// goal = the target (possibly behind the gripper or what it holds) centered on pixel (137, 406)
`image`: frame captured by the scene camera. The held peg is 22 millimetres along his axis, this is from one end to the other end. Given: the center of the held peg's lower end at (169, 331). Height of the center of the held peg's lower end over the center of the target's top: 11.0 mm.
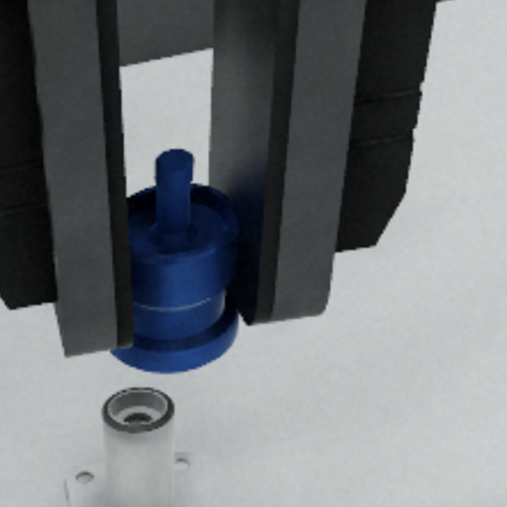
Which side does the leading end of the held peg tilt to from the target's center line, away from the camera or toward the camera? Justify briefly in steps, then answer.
Leading end at (169, 331)
20 mm back along its center line: (174, 176)
If it were straight, that would be at (168, 162)
The difference has a component of 12.8 px toward the camera
At about 4.84 px/mm, that's 12.8 / 4.84 = 2.6 mm
Its upper end leans asin(2.6 / 20) = 7° that way, so its leading end points away from the camera
Answer: away
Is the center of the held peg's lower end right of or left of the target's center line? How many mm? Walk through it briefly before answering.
Leading end at (169, 331), target at (137, 406)
Gap along the axis ≈ 11.0 mm
Pushed straight on, it lands at (169, 410)
Its miss has a component of 32.2 px right
Scale that way ≈ 8.82 px/mm
Offset = 32.2 / 8.82 = 3.7 mm
Answer: right, 3.7 mm
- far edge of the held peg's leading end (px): (168, 289)
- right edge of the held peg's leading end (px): (238, 328)
